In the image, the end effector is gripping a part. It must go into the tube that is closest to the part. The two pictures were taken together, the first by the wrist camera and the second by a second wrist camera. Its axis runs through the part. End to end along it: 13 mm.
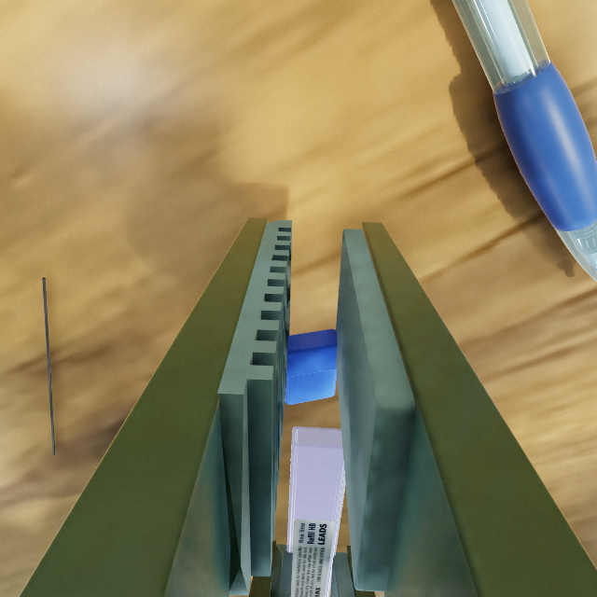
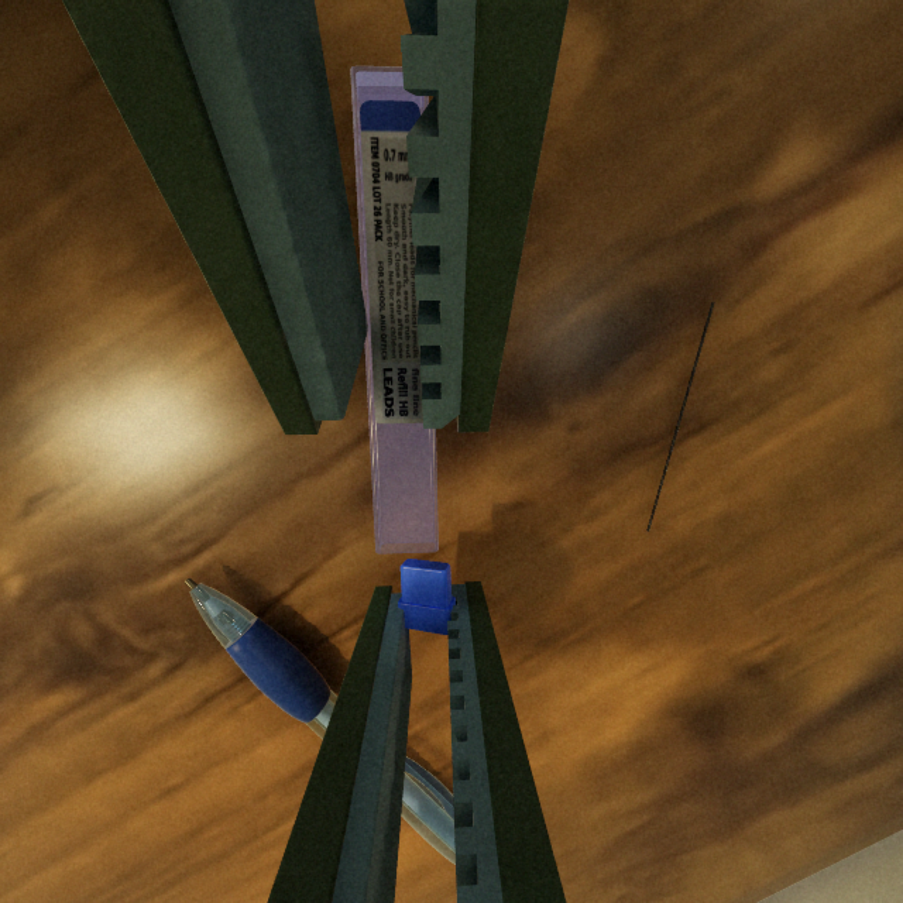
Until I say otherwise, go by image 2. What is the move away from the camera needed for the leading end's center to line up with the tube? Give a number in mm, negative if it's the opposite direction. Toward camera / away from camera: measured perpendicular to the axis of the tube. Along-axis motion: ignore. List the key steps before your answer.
Image 2: leading end at (425, 564), tube at (408, 547)
Image 1: leading end at (308, 395), tube at (321, 437)
Let g be the gap along the axis, d the offset away from image 2's camera, and s the offset to the right in image 2
s ≈ 3.0 mm
In image 2 it looks 3.4 mm out along the axis: 0.91 g - 0.41 d + 0.01 s = 3.4
In image 1 it looks 7.2 mm out along the axis: 0.66 g + 0.75 d = 7.2
Solving: g = 5.7 mm, d = 4.5 mm
=> -4.5
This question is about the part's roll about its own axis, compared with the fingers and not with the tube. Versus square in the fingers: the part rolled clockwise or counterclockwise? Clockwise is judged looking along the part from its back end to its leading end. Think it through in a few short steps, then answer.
Across its leading end, its midline runs from (402, 561) to (448, 567)
Square in the fingers, that would run from (400, 565) to (449, 563)
So it's rolled about 18° counterclockwise
=> Counterclockwise
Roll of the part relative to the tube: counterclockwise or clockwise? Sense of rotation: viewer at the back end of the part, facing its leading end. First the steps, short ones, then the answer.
Across its leading end, its midline runs from (402, 561) to (448, 567)
Matched to the tube, that would run from (400, 565) to (449, 563)
So it's rolled about 18° counterclockwise
=> Counterclockwise
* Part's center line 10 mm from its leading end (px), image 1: (310, 352)
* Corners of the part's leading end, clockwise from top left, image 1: (281, 393), (329, 384), (335, 397), (286, 406)
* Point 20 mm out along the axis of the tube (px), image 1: (328, 351)
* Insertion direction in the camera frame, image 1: [-0.03, 0.84, 0.54]
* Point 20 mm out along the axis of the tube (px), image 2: (412, 650)
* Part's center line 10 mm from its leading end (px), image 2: (427, 612)
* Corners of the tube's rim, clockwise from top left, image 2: (382, 543), (435, 541), (435, 550), (378, 552)
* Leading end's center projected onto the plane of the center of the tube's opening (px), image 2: (424, 535)
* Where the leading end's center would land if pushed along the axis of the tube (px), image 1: (307, 417)
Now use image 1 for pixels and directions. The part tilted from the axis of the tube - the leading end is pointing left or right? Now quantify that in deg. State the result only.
Right, 1°
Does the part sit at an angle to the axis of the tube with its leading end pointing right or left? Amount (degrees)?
Right, 1°
